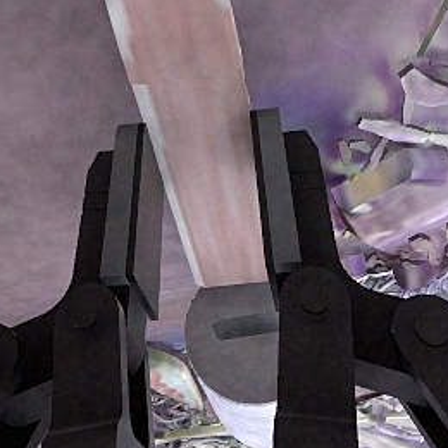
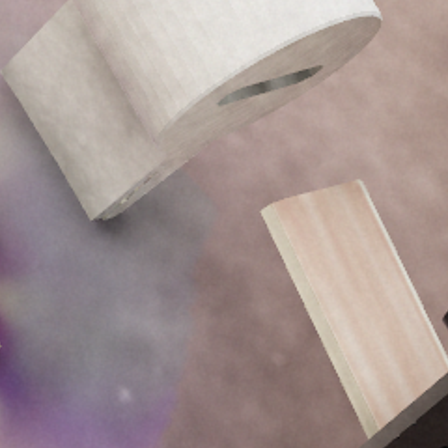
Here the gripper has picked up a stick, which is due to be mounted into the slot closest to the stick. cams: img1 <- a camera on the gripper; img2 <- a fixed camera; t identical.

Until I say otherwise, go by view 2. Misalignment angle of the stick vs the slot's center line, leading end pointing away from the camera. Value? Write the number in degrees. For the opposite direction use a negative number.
0.0
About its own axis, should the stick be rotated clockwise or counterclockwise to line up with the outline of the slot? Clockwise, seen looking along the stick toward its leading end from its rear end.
counterclockwise
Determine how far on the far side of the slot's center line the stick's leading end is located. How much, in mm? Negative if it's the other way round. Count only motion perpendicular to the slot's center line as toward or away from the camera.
+3
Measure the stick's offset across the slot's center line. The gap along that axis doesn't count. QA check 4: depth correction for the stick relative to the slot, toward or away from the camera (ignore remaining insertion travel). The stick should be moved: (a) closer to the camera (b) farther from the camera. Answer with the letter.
a
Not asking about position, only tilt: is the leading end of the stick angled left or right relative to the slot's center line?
right
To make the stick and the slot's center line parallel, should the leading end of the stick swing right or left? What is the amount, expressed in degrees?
left, 4.6°
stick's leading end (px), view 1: [239, 275]
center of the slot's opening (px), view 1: [254, 324]
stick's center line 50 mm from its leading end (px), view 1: [207, 150]
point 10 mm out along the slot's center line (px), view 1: [248, 307]
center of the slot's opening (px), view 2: [270, 85]
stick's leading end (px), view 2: [312, 195]
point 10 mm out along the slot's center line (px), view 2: [301, 136]
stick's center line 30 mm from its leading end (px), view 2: [390, 359]
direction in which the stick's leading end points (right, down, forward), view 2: [-0.42, -0.89, 0.16]
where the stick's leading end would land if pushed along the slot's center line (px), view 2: [255, 98]
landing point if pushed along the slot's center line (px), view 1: [252, 309]
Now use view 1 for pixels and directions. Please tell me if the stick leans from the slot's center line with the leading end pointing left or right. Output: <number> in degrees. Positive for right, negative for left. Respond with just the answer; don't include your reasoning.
-3.6
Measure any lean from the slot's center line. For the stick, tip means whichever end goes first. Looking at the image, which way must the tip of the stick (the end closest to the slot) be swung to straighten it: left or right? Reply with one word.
right
